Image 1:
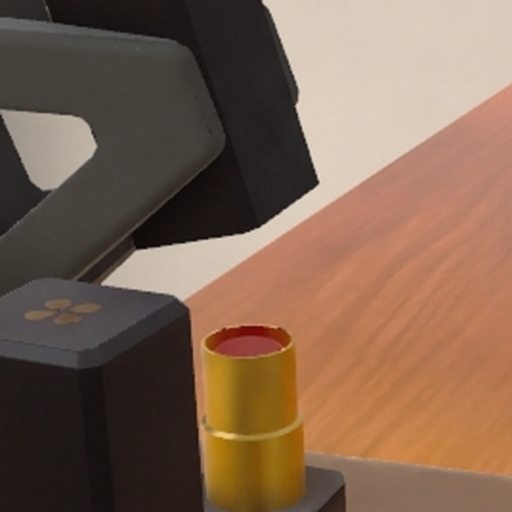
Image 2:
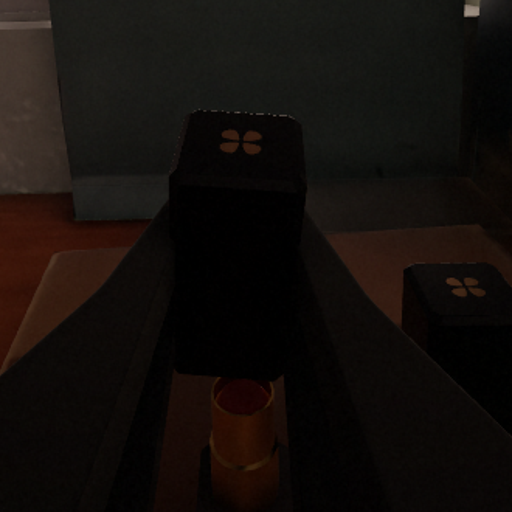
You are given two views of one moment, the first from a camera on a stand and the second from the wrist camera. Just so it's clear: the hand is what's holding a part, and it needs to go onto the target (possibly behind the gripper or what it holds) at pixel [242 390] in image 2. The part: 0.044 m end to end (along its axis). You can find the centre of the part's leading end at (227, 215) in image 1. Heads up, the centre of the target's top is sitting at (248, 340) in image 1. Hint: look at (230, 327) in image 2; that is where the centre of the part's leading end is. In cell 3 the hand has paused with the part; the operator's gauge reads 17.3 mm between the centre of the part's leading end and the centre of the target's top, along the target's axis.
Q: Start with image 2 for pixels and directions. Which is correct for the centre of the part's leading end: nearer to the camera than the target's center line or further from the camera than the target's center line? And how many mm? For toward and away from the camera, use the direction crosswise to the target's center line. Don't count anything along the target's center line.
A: 3 mm nearer
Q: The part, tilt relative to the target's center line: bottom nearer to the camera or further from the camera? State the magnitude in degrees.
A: 15° further
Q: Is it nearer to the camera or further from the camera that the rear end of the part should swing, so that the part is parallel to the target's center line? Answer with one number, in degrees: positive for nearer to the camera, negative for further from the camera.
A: -15
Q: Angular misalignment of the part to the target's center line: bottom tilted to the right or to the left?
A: left
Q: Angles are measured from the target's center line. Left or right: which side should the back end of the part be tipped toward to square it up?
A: Left
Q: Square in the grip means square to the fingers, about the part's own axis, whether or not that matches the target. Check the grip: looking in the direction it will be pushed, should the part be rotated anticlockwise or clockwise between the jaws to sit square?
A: It should be rotated anticlockwise between the jaws.
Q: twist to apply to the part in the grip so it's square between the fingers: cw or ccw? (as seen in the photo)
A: ccw
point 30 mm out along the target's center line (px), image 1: (236, 128)
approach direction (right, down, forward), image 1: [0.00, 0.92, 0.39]
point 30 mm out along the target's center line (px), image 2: (238, 260)
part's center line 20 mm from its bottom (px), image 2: (234, 251)
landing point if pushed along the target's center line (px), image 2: (232, 403)
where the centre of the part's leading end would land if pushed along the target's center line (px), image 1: (234, 333)
